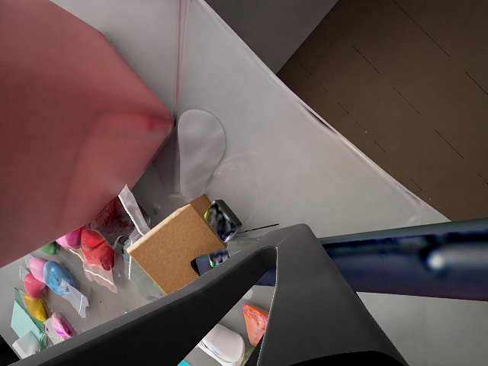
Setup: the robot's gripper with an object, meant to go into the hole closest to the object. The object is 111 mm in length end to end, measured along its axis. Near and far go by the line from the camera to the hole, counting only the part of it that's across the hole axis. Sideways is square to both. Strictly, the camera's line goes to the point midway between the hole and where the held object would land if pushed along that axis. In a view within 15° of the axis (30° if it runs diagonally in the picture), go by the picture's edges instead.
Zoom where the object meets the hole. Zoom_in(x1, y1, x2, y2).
zoom_in(150, 210, 250, 310)
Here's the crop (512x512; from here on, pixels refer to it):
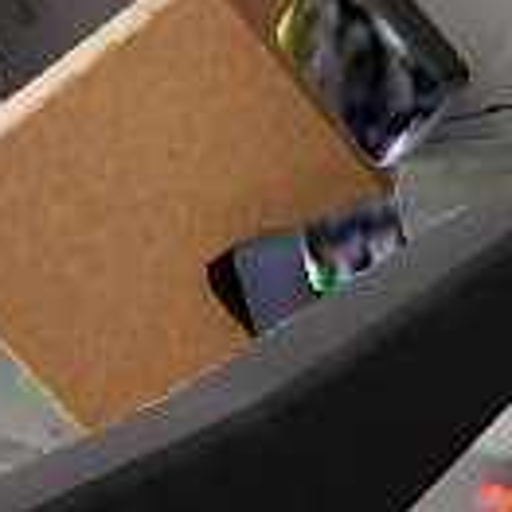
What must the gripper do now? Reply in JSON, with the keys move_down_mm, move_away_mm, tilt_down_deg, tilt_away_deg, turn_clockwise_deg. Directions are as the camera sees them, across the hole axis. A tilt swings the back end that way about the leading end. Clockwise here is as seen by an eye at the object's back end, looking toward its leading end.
{"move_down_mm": 0.5, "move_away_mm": 0.5, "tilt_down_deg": 10, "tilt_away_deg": -6, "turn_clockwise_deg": 0}
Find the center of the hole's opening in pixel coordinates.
[263, 300]
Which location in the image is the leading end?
[266, 296]
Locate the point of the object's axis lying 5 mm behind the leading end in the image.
[289, 296]
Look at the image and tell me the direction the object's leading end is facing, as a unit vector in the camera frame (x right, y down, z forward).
[-0.66, 0.31, 0.68]
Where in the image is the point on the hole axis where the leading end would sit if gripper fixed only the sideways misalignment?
[268, 302]
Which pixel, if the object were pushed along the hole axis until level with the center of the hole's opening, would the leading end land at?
[261, 294]
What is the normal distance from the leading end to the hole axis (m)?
0.001 m
